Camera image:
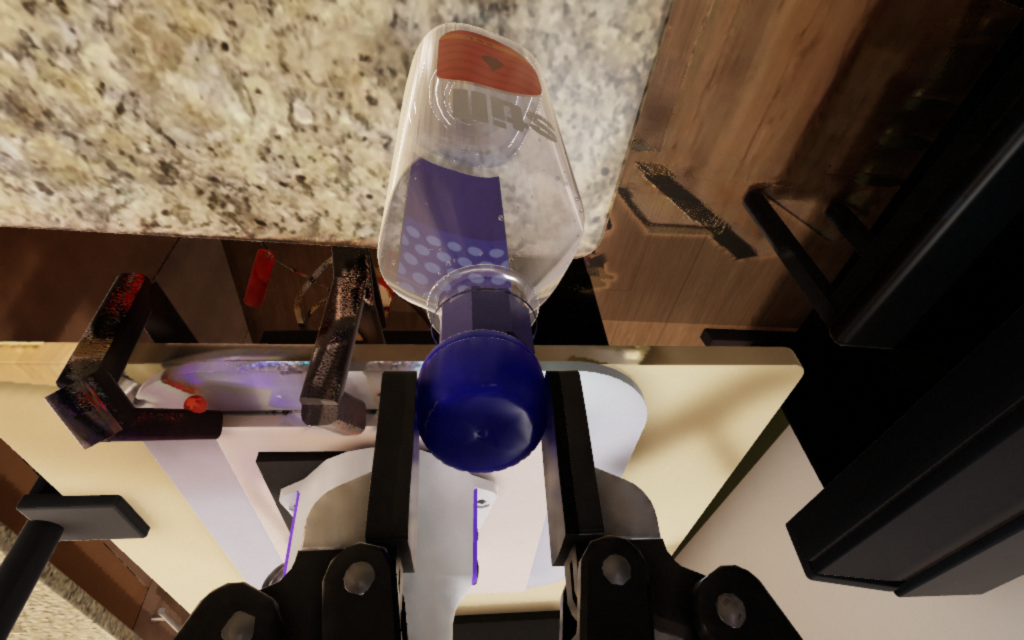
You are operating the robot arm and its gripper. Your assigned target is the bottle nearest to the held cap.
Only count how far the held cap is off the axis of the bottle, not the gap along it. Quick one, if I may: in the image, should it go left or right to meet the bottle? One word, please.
right

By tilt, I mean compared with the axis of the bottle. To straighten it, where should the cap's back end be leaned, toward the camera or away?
It should be leaned away from the camera.

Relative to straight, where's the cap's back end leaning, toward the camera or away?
It's leaning toward the camera.

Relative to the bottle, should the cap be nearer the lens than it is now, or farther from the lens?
Farther

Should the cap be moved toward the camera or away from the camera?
away from the camera

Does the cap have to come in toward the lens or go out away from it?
out
